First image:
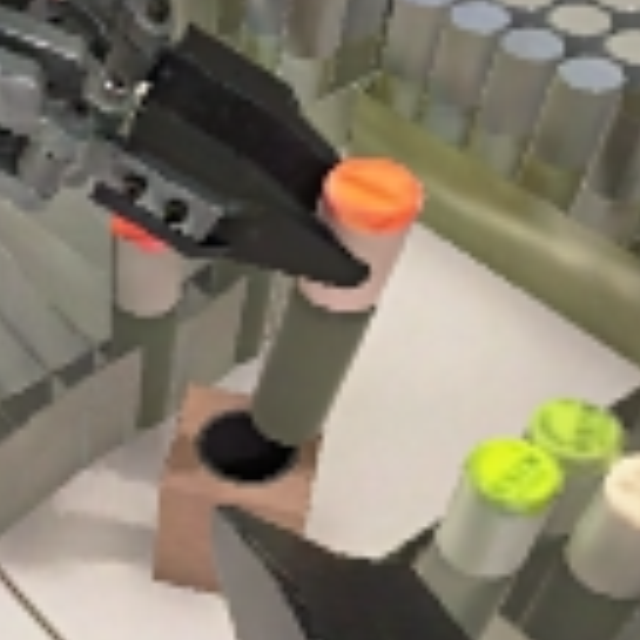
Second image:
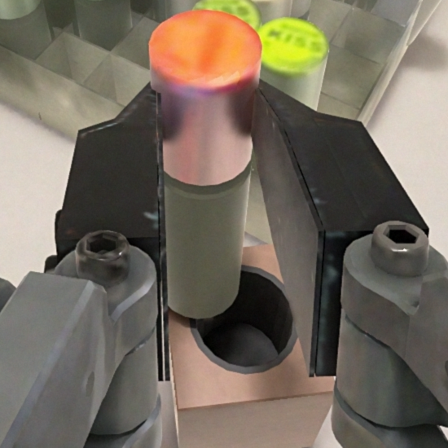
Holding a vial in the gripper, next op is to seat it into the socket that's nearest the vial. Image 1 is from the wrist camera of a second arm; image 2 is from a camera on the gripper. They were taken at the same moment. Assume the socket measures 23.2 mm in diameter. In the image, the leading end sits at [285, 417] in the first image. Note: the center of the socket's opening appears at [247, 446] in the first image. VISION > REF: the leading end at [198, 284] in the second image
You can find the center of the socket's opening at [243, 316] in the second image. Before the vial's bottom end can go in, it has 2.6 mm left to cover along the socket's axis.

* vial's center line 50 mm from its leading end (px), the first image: [338, 282]
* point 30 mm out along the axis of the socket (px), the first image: [260, 367]
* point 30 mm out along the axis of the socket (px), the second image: [251, 259]
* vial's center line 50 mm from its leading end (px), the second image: [202, 148]
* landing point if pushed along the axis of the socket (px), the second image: [197, 289]
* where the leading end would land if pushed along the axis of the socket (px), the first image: [284, 423]
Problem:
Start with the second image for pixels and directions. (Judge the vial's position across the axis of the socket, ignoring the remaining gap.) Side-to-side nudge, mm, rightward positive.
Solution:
12 mm
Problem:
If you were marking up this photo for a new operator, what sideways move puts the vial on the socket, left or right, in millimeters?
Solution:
Right, 12 mm
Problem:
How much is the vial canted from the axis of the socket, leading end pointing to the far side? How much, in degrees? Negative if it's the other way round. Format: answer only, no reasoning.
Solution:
-6
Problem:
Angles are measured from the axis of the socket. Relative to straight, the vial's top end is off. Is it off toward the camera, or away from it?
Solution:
away
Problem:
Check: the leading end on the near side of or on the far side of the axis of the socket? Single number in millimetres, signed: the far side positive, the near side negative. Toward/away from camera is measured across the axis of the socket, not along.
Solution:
6
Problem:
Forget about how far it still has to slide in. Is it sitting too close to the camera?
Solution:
No
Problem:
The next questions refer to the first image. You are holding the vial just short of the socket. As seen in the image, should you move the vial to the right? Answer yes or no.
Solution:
No
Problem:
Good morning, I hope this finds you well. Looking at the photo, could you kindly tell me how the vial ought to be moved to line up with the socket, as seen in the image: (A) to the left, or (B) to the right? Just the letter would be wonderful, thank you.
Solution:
A
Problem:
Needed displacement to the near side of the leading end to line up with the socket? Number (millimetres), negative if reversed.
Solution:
10
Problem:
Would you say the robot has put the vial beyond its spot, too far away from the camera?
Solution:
Yes
